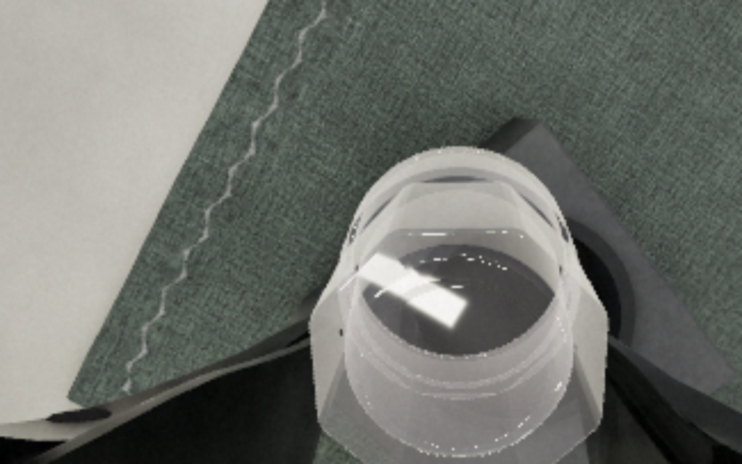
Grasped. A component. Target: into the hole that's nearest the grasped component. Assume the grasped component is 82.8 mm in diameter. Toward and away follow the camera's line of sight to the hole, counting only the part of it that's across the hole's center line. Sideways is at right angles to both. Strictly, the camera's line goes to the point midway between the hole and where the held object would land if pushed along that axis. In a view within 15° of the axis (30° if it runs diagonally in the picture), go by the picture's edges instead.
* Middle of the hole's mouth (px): (519, 327)
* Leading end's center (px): (458, 259)
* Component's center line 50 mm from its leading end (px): (458, 306)
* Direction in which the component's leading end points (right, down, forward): [0.02, -0.26, 0.97]
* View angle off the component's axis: 16°
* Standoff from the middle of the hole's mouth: 4.9 mm
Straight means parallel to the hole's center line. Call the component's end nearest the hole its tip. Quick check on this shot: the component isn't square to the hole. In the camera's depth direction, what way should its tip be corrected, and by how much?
Toward the camera, 3°
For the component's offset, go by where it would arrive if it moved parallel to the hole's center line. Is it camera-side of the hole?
Yes.
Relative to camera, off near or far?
Near
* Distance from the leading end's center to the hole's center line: 39.8 mm
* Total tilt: 5°
